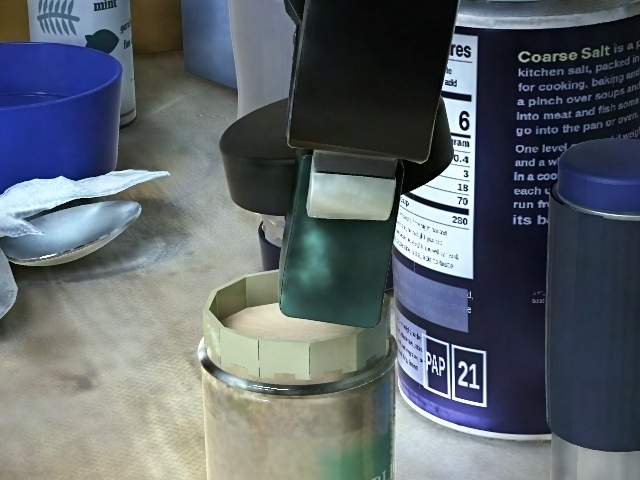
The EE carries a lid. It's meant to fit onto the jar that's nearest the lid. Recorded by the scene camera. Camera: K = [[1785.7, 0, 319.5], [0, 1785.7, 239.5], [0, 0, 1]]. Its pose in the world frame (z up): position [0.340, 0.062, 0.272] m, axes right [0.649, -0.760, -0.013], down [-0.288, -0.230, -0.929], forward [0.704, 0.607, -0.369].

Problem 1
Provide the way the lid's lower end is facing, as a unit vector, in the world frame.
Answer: [0.12, -0.13, -0.98]
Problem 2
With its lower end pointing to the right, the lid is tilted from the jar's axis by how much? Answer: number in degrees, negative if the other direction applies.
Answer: 10
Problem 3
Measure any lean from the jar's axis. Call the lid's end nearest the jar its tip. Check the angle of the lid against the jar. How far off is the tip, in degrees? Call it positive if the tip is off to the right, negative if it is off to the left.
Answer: +10°
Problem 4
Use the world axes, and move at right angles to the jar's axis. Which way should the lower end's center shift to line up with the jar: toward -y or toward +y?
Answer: +y
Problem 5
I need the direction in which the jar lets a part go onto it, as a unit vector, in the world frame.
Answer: [0.00, 0.00, -1.00]
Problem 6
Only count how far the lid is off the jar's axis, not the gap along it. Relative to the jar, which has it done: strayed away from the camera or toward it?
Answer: toward
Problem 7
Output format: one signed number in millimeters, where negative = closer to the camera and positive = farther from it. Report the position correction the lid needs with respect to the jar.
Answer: 14.7
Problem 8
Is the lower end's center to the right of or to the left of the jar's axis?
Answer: right
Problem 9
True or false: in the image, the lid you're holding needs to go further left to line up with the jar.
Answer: True
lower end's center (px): (342,173)
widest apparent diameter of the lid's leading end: 228 px
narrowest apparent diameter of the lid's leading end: 76 px
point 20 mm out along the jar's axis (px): (295,224)
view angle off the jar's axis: 66°
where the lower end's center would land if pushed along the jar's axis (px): (343,329)
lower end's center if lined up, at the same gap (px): (293,152)
